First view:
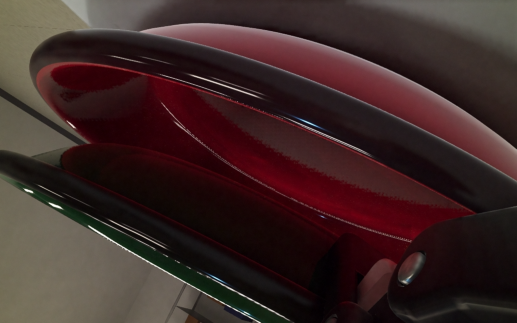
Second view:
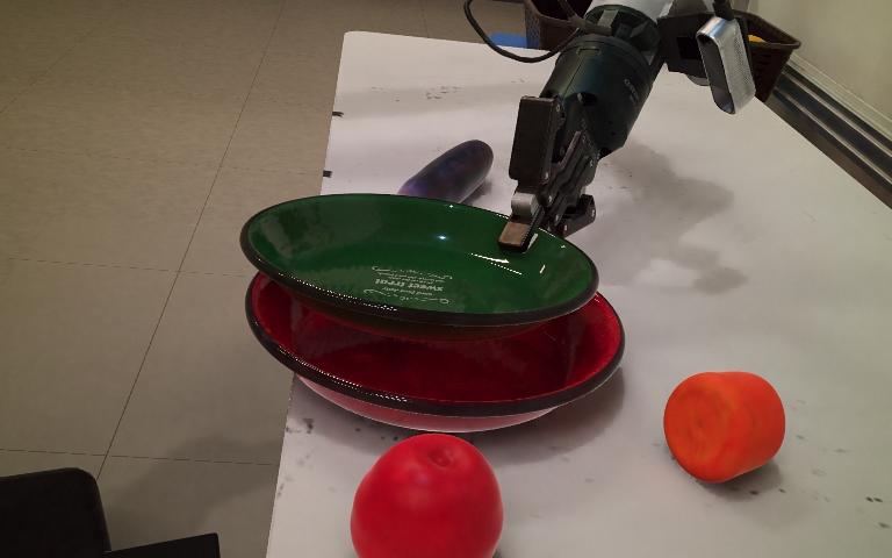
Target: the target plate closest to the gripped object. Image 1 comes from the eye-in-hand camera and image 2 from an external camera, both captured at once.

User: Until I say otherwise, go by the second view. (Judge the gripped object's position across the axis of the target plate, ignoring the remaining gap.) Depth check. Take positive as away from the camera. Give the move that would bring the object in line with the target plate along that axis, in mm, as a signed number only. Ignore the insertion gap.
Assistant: +6.1

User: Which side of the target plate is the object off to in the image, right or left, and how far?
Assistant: Left, 15.0 mm

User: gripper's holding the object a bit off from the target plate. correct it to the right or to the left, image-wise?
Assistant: to the right

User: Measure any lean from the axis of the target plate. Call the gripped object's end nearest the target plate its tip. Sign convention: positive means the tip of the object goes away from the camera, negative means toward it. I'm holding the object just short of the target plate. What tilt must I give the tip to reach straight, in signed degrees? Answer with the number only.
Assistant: 5

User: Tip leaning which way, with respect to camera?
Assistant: Toward the camera.
